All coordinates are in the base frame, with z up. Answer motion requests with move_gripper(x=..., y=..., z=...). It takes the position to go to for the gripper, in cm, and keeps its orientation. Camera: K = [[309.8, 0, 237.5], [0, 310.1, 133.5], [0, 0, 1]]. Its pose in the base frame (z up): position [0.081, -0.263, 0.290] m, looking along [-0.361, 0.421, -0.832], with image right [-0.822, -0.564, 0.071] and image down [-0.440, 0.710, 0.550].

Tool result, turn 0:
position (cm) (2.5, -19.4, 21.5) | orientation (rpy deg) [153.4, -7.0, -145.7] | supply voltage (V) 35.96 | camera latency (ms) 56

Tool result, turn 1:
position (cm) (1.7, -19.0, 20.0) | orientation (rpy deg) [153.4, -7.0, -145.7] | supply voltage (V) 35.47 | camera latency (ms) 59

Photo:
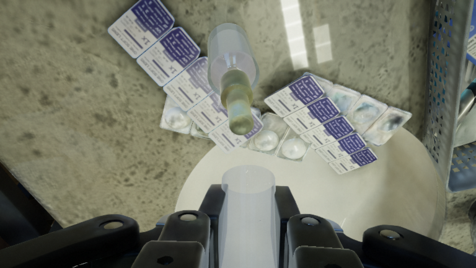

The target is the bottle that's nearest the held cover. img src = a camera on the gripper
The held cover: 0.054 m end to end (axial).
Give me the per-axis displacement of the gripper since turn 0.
(-0.8, 0.4, -1.5)
